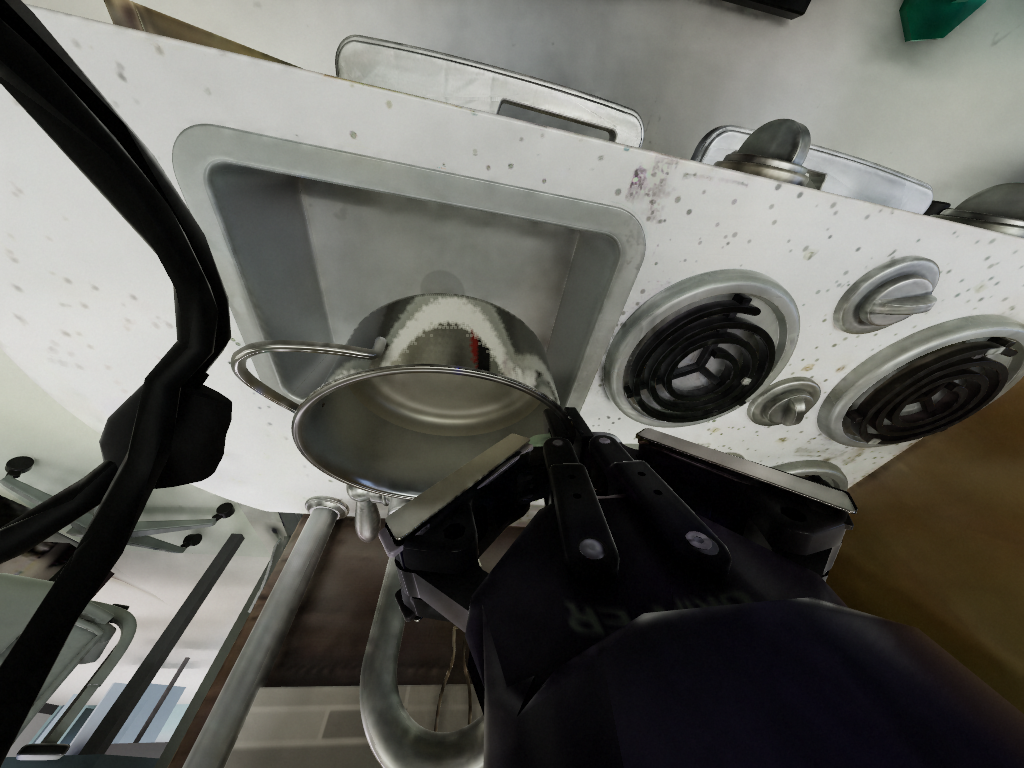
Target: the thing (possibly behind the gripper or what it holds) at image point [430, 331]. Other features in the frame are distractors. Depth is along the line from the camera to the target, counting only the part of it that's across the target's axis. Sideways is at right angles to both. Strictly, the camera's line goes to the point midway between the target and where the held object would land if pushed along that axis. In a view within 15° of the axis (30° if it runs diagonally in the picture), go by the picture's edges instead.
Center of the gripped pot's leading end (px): (452, 366)
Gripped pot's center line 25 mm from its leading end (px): (449, 398)
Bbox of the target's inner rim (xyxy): [194, 155, 629, 427]
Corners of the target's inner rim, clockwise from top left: (194, 155), (629, 237), (557, 427), (285, 399)
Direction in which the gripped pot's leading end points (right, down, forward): [-0.05, -0.76, 0.64]
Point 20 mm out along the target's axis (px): (424, 347)
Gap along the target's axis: 31.2 mm
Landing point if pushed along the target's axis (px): (458, 341)
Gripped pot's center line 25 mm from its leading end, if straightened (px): (447, 392)

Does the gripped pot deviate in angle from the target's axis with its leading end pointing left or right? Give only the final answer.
Left

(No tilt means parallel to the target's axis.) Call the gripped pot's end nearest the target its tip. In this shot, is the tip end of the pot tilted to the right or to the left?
It's tilted to the left.

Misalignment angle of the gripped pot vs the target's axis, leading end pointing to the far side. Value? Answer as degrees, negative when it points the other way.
-11

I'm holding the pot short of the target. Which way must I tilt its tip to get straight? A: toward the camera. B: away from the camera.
B
